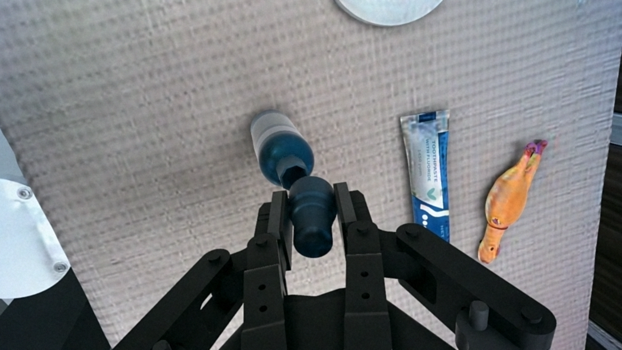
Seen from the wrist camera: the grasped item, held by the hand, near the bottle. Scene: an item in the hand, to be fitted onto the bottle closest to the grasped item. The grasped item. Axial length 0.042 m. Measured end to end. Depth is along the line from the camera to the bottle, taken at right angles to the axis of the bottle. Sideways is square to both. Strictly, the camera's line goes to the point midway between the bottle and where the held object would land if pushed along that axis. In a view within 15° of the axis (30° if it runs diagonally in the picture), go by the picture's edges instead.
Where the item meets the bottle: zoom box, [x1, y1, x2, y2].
[230, 130, 370, 270]
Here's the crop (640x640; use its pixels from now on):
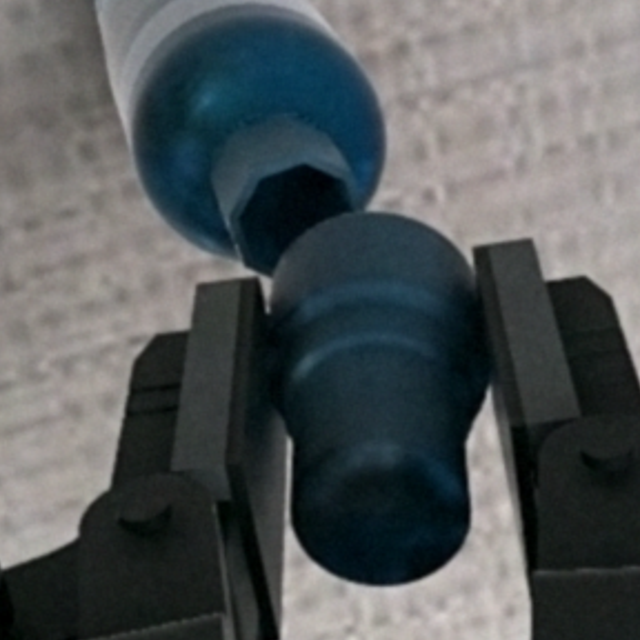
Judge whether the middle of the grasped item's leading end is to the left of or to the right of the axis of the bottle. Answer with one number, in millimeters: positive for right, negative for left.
3.8
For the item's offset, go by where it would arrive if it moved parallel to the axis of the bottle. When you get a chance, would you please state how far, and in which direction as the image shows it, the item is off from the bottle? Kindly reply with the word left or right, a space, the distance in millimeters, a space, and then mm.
right 3.8 mm
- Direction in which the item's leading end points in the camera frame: [-0.04, -0.46, 0.89]
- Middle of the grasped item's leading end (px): (375, 299)
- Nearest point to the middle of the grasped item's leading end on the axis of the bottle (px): (341, 306)
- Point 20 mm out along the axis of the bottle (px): (327, 276)
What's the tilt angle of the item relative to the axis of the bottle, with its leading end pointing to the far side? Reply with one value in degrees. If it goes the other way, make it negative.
-3
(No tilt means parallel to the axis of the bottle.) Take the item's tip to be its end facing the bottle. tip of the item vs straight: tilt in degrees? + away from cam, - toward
-3°
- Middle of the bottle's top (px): (298, 220)
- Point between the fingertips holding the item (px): (378, 363)
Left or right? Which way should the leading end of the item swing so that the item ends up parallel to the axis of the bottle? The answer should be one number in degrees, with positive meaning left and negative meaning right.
12
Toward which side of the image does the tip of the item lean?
Right
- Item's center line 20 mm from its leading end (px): (382, 394)
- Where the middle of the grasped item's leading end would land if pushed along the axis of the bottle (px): (328, 214)
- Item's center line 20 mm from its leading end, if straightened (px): (415, 372)
